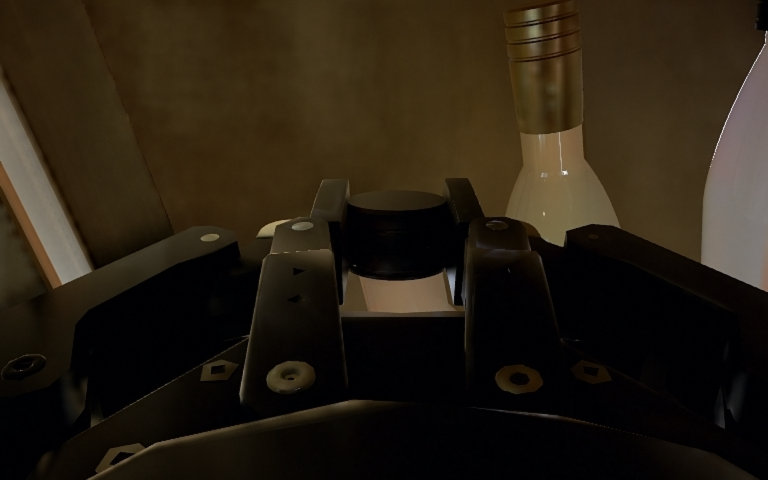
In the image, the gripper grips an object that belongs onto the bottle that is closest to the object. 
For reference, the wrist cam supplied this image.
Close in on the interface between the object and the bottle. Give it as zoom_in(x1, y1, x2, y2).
zoom_in(290, 140, 480, 330)
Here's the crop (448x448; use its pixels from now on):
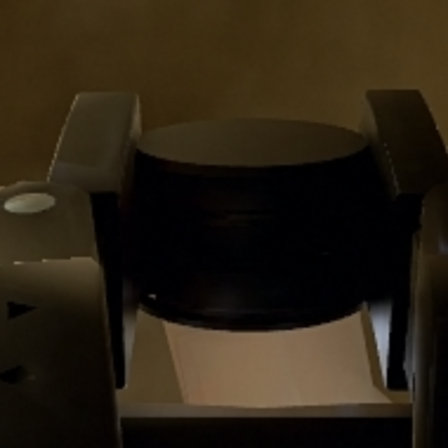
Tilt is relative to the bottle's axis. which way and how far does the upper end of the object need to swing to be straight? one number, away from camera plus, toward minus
-7°
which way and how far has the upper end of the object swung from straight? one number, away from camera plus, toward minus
+7°
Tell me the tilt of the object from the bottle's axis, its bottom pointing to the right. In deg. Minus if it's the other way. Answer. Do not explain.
-12
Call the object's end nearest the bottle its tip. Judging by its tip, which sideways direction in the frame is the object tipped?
Left
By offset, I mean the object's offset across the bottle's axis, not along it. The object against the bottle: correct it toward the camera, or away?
away
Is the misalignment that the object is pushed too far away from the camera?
No
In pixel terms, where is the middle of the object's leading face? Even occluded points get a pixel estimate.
[250, 291]
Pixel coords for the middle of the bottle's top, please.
[257, 296]
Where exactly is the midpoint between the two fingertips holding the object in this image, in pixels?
[250, 170]
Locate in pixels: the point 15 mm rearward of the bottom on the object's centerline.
[250, 172]
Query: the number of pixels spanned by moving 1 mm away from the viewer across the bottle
3.5
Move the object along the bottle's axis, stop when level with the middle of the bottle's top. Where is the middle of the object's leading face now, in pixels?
[257, 321]
